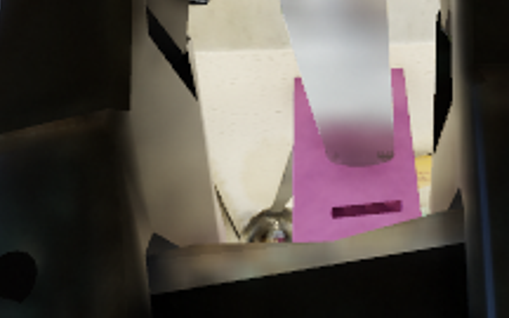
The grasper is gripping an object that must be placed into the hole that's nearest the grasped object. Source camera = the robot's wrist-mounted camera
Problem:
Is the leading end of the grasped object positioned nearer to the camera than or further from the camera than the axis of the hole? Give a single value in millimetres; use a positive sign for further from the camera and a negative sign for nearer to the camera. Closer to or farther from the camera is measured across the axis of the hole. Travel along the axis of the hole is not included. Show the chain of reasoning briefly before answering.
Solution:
Leading end at (361, 165), hole at (367, 209)
Gap along the axis ≈ 19.8 mm
Pushed straight in, it lands at (362, 179)
Its miss has a component of 29.9 px further from the camera
Scale that way ≈ 2.3 px/mm
Offset = 29.9 / 2.3 = 13.0 mm
Answer: 13.0
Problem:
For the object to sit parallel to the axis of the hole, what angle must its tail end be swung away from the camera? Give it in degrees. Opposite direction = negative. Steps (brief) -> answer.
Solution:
If it were straight, the object would be seen about 18° from end-on
It's seen about 18° from end-on
Its tail end leans 18 - 18 = 0°
Answer: 0
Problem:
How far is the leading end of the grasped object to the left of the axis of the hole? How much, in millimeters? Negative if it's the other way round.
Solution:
1.1
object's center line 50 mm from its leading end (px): (355, 118)
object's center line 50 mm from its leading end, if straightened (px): (358, 119)
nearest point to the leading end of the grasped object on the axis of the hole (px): (366, 196)
